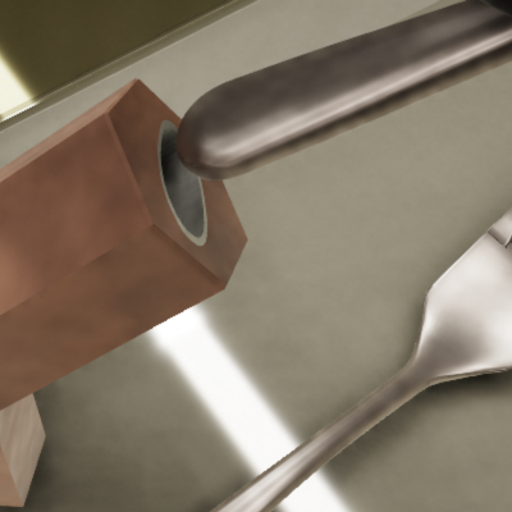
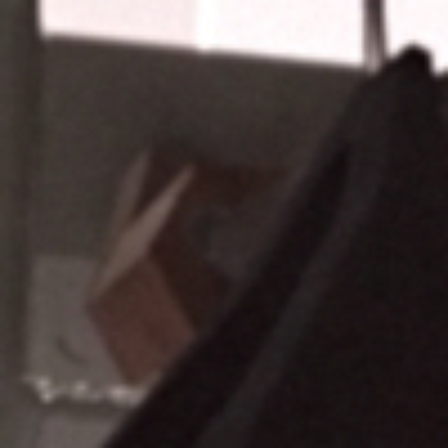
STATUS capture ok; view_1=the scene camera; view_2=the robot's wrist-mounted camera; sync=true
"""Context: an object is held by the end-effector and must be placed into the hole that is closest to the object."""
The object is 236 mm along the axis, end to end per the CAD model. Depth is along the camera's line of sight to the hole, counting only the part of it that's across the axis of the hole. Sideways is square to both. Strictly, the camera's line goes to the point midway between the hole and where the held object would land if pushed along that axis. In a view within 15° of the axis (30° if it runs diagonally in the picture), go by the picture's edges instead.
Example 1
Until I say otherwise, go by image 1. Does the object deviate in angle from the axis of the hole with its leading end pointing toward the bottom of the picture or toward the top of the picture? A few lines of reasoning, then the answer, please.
Leading end at (177,150)
30 mm back along its center line: (372,71)
If it were straight, that would be at (354,40)
The difference has a component of 36.9 px toward the bottom of the picture
At about 7.29 px/mm, that's 36.9 / 7.29 = 5.1 mm
Its tail end leans asin(5.1 / 30) = 10° that way, so its leading end points toward the top of the picture
Answer: up

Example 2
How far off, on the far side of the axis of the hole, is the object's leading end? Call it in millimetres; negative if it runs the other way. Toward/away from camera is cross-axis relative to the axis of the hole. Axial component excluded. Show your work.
Image 1: leading end at (177,150), hole at (181,179)
Image 2: leading end at (236,270), hole at (246,251)
Let g be the gap along the axis, d the offset away from image 1's camera, and s the offset downward in image 1
s ≈ -4.1 mm
In image 1 it looks 1.6 mm out along the axis: 0.93 g + 0.36 d = 1.6
In image 2 it looks 1.5 mm across the axis (down is positive): -0.98 d + 0.21 s = 1.5
Solving: g = 2.7 mm, d = -2.4 mm
Answer: -2.4

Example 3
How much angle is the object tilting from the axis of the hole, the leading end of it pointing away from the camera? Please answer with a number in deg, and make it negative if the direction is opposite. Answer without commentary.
-5
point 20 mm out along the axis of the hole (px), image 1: (294,111)
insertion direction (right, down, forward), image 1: [-0.75, 0.41, 0.51]
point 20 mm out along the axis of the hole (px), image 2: (287,222)
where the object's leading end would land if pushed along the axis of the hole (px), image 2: (230,273)
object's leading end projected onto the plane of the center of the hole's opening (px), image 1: (162,159)
